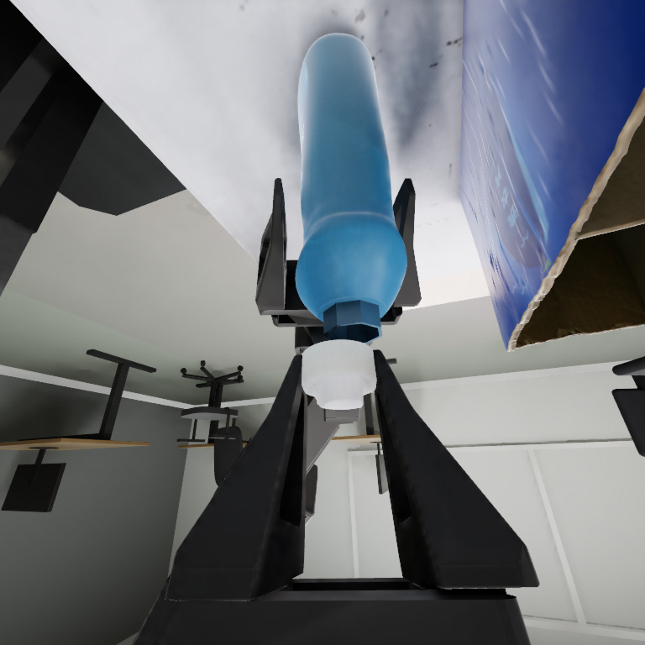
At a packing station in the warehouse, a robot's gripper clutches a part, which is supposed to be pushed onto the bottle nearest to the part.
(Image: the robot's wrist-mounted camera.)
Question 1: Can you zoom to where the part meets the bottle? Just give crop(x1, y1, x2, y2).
crop(250, 280, 420, 450)
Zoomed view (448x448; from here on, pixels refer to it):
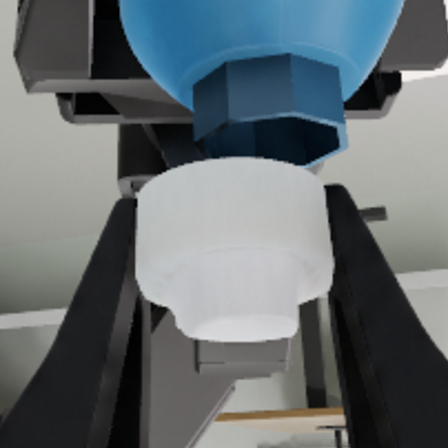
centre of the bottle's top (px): (272, 145)
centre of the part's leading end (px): (231, 202)
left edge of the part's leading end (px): (137, 207)
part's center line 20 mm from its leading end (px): (237, 320)
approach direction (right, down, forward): [-0.03, -0.90, 0.43]
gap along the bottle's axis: 8.8 mm
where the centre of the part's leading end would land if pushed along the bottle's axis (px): (228, 153)
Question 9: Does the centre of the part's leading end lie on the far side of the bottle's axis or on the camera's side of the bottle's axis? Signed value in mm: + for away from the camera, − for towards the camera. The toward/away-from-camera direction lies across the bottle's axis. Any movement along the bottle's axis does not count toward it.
+2.3
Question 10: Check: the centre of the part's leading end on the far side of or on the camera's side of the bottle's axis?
far side
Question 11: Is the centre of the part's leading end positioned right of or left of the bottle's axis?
left
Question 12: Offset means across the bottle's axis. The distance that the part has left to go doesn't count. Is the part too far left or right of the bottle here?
left
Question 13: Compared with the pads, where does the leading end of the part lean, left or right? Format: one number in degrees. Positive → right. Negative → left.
0
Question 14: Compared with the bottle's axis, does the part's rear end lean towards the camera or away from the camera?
towards
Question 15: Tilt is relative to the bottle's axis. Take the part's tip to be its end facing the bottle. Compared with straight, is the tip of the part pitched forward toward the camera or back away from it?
The tip is pitched back away from the camera.
